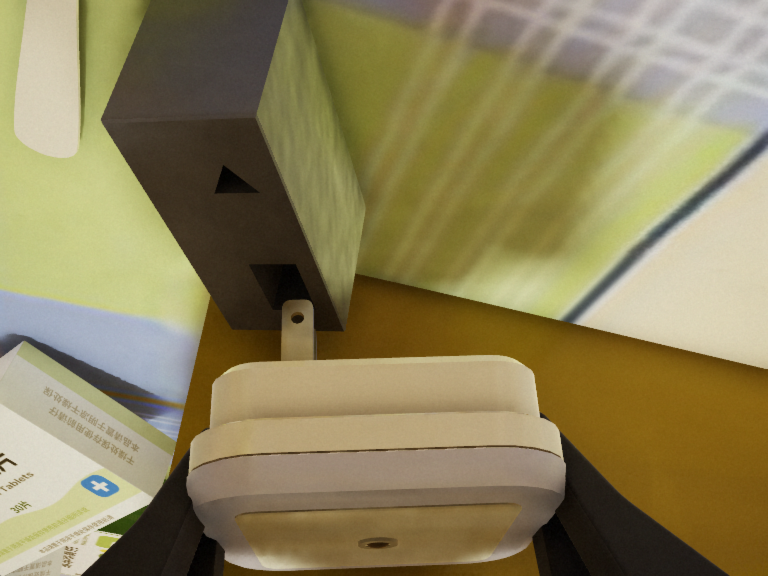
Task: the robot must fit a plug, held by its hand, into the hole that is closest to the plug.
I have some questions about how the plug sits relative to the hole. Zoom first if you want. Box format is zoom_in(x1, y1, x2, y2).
zoom_in(100, 156, 520, 576)
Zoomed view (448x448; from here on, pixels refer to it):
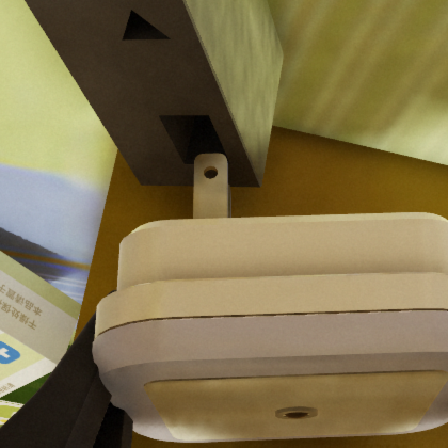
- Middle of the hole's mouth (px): (195, 140)
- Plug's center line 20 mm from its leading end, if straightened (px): (195, 259)
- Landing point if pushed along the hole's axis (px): (216, 152)
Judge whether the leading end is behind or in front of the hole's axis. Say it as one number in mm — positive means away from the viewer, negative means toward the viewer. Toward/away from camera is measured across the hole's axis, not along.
3
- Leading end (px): (213, 169)
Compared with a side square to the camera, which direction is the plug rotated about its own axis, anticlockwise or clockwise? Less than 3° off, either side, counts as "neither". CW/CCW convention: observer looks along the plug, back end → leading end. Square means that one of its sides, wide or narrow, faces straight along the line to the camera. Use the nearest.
Anticlockwise
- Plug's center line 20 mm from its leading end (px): (212, 262)
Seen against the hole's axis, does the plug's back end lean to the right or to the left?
Right
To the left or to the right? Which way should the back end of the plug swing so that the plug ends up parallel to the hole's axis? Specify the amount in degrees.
Left, 10°
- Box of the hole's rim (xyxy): [158, 115, 230, 164]
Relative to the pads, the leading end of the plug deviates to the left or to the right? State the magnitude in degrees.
Right, 1°
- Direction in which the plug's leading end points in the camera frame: [-0.04, -0.88, 0.48]
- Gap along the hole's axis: 4 mm
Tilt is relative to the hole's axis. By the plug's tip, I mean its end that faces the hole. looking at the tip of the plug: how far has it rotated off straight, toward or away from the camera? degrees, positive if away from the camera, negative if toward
-2°
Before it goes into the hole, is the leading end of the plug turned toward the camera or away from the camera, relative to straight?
toward
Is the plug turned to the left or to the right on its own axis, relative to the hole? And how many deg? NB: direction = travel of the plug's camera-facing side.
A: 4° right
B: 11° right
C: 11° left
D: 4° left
B
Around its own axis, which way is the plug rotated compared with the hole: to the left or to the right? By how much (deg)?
Right, 11°
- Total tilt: 10°
